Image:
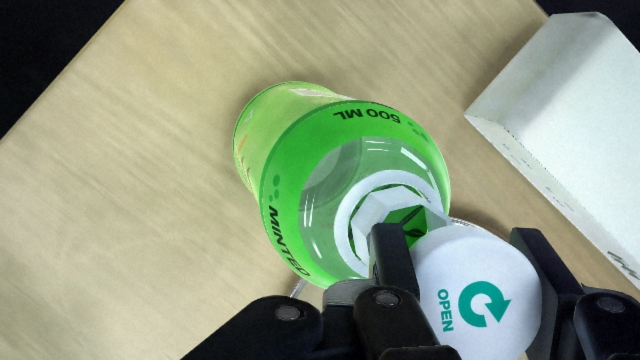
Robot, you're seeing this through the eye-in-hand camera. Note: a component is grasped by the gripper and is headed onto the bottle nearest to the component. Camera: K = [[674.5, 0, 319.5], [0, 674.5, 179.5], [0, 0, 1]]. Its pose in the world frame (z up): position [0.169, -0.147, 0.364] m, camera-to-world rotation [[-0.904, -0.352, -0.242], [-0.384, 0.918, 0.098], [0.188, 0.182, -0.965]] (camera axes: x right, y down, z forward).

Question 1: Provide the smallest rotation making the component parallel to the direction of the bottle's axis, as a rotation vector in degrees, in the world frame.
[-4, -14, 0]

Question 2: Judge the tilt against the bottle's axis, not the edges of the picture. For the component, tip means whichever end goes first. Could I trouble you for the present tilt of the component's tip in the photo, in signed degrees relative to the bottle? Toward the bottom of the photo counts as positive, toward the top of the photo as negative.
+9°

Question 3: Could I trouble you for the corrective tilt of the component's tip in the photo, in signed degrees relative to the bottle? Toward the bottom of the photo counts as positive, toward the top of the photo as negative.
-9°

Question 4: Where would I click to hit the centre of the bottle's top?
[411, 245]

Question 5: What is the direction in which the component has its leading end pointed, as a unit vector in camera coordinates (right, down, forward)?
[0.01, -0.03, 1.00]

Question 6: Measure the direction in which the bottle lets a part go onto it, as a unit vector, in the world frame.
[0.00, 0.00, -1.00]

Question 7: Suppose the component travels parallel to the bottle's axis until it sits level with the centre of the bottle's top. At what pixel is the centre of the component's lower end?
[437, 268]

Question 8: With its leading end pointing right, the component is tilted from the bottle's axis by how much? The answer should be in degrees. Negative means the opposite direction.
11

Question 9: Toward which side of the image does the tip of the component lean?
Right

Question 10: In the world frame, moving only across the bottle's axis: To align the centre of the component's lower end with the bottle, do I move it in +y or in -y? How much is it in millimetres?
-y, 3 mm

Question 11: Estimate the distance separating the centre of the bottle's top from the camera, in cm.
17.6 cm

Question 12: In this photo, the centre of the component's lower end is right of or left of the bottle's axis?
Right

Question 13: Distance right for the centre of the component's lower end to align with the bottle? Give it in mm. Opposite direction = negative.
-7

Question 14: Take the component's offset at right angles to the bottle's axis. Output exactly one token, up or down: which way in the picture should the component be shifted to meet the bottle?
up

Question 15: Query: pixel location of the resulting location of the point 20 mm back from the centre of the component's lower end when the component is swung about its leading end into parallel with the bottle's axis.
[493, 317]

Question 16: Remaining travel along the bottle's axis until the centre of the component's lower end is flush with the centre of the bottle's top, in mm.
14 mm

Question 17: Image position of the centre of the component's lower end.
[457, 286]

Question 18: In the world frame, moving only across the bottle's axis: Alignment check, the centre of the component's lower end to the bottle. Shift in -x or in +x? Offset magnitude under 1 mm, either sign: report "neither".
+x
